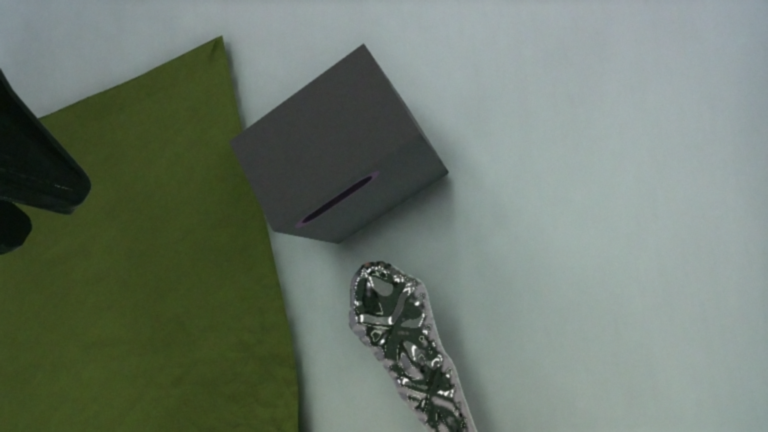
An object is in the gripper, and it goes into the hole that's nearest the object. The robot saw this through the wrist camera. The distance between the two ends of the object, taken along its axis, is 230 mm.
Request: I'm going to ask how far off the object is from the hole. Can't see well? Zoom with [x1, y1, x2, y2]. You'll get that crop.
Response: [230, 62, 600, 432]
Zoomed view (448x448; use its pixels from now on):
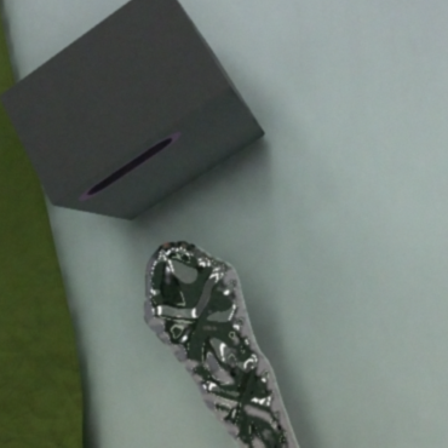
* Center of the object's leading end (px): [161, 245]
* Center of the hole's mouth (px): [129, 167]
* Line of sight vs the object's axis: 80°
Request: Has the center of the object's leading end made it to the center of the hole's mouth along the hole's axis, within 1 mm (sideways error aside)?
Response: No
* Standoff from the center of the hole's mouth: 22.2 mm
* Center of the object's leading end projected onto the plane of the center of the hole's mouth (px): [121, 171]
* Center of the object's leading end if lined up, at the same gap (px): [169, 241]
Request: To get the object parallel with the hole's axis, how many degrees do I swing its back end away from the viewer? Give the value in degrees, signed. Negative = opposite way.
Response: -1
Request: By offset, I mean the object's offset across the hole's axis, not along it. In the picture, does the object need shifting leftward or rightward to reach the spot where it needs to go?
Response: It needs shifting rightward.
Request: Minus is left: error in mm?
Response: -2.2 mm
